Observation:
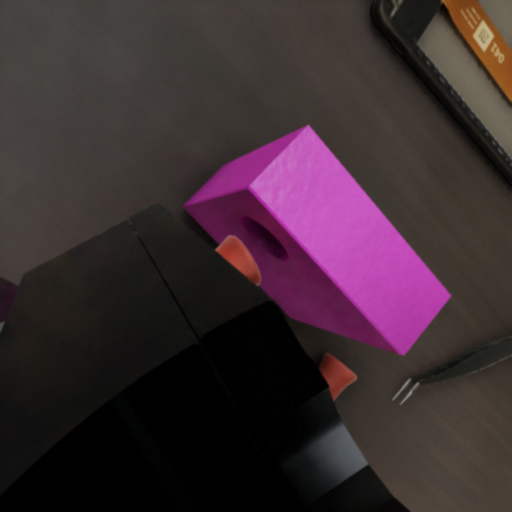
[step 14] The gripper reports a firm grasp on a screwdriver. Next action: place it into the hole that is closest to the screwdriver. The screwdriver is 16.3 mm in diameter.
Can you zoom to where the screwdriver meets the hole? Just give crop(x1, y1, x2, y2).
crop(220, 180, 320, 280)
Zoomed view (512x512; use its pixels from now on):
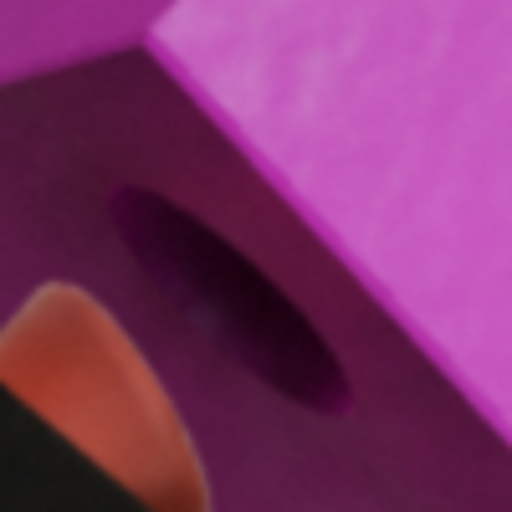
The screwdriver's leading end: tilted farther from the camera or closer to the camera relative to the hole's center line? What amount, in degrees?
2° farther
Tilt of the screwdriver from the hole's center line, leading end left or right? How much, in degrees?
16° right
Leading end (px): (134, 404)
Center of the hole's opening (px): (228, 301)
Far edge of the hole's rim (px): (200, 331)
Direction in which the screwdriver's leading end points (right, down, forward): [0.83, -0.50, 0.24]
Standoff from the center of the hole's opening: 7.1 mm
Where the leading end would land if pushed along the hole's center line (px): (218, 314)
